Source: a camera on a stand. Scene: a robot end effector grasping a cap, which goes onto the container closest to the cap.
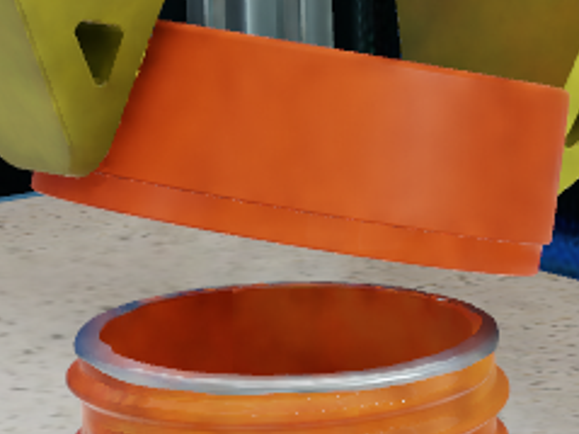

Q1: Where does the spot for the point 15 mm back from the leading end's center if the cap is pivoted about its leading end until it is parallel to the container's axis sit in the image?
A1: (278, 78)

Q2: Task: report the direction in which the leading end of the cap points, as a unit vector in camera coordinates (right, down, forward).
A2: [-0.17, 0.99, 0.00]

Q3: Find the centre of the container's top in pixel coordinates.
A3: (286, 327)

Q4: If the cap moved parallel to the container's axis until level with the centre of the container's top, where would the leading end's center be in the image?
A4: (285, 320)

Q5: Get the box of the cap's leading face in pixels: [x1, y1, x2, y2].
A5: [31, 187, 536, 277]

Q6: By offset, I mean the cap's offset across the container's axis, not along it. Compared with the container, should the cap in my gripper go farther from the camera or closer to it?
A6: It should go closer to the camera.

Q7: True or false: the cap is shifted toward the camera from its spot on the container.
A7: False

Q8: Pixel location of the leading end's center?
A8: (283, 231)

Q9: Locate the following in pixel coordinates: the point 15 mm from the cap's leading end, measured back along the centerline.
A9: (309, 78)

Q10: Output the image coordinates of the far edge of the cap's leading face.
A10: (275, 217)

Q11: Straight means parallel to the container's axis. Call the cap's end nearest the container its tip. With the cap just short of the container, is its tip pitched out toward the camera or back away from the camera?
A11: Out toward the camera

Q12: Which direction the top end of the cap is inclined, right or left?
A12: It is inclined to the right.

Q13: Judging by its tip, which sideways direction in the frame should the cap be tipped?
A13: Right

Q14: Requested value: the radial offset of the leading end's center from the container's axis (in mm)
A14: 3 mm
